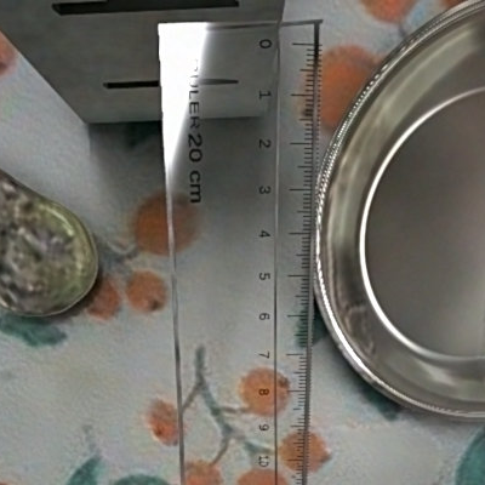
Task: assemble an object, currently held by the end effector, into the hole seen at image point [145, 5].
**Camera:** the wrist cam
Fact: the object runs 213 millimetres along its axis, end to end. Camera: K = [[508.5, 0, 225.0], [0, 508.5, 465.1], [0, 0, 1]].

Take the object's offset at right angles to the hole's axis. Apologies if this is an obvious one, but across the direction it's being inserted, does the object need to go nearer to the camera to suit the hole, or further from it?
nearer

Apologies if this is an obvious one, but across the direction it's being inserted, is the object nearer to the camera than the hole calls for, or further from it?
further

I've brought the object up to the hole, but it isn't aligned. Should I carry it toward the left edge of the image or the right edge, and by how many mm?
The left edge, 20.7 mm

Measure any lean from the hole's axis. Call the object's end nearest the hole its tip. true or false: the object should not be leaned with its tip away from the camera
true

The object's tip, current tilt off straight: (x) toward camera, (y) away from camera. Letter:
y
